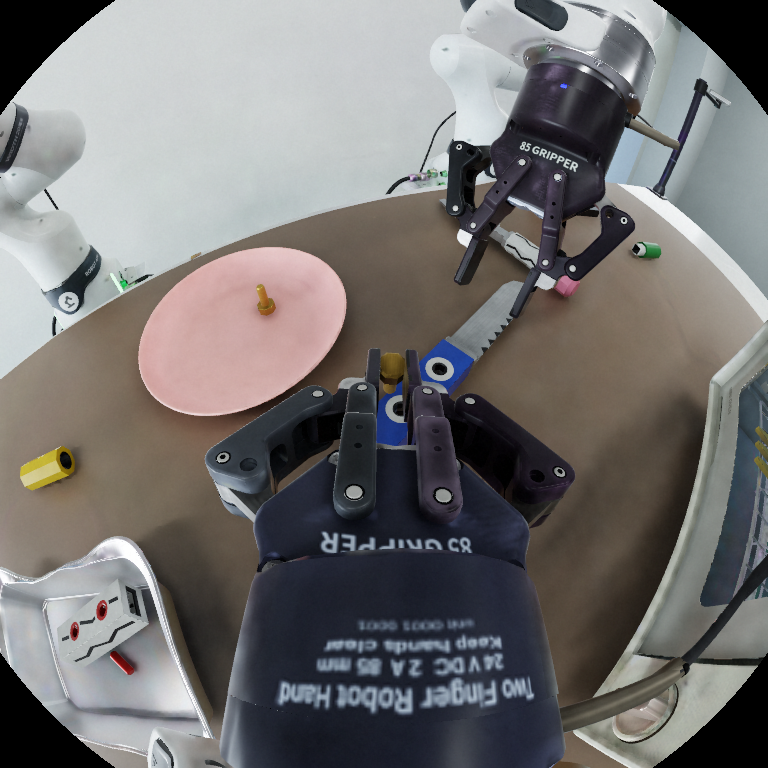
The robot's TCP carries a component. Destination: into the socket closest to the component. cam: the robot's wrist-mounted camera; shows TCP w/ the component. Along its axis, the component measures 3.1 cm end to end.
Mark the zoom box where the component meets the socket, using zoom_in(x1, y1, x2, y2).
zoom_in(350, 350, 450, 450)
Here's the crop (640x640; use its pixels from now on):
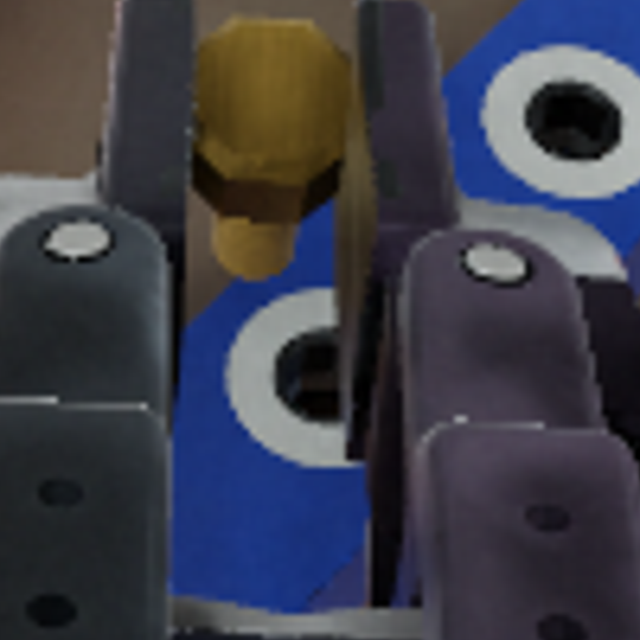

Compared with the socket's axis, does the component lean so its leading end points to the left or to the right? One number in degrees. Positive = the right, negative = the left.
-1
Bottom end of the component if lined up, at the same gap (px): x=340, y=282
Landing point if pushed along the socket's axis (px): x=247, y=346
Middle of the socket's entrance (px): x=327, y=375

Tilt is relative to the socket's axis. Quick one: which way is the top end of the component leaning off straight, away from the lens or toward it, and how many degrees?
Toward the lens, 5°

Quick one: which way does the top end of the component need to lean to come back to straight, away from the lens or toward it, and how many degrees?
Away from the lens, 5°

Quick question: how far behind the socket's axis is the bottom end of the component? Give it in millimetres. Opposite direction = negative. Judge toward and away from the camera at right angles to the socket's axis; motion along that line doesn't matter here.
2.5

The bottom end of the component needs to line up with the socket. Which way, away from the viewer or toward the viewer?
Toward
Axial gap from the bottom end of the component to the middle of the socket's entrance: 19.4 mm
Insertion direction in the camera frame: [-0.02, 0.53, 0.85]
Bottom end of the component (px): x=253, y=251
